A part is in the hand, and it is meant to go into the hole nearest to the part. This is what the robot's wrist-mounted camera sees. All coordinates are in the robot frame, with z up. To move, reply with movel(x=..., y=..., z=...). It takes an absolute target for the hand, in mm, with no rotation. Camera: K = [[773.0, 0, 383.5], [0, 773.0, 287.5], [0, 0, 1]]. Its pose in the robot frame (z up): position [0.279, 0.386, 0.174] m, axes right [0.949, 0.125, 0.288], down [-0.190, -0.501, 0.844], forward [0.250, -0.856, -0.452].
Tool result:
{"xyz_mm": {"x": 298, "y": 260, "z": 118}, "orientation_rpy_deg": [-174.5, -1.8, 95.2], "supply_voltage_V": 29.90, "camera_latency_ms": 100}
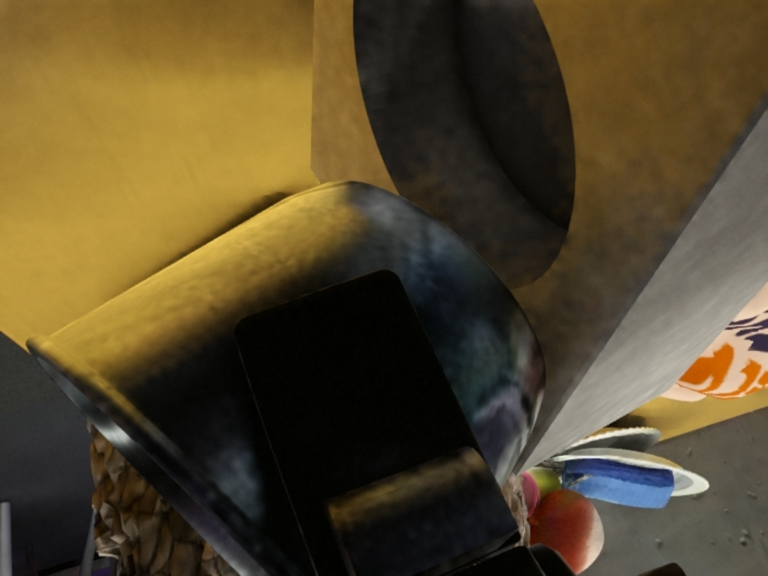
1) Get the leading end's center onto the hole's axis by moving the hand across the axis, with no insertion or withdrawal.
movel(x=293, y=284, z=97)

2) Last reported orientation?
[-174.5, -1.8, 95.2]
